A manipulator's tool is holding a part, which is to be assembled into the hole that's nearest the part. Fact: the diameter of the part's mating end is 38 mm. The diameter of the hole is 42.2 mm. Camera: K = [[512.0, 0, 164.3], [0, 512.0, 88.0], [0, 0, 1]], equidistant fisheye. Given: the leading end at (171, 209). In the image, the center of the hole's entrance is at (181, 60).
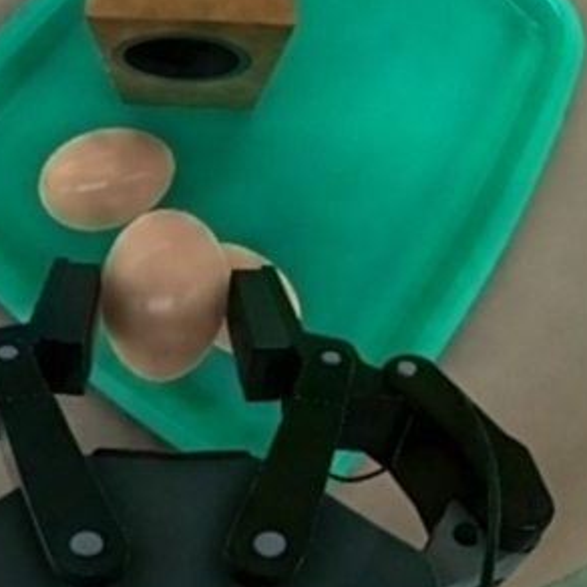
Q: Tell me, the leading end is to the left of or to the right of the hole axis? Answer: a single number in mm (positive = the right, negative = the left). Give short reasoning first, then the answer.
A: Leading end at (171, 209), hole at (181, 60)
Gap along the axis ≈ 53.4 mm
Pushed straight in, it lands at (179, 58)
Its miss has a component of 2.1 px to the left
Scale that way ≈ 2.79 px/mm
Offset = 2.1 / 2.79 = 0.8 mm
=> -0.8

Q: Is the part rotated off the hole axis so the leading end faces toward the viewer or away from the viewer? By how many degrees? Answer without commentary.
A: toward, 6°

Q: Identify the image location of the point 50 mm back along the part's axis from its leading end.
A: (159, 352)

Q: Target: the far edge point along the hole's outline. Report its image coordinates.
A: (180, 78)

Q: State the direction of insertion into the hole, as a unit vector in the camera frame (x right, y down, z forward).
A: [0.06, -0.95, 0.29]

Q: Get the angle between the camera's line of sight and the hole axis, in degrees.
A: 70°

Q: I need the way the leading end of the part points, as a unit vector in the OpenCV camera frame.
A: [0.08, -0.98, 0.18]
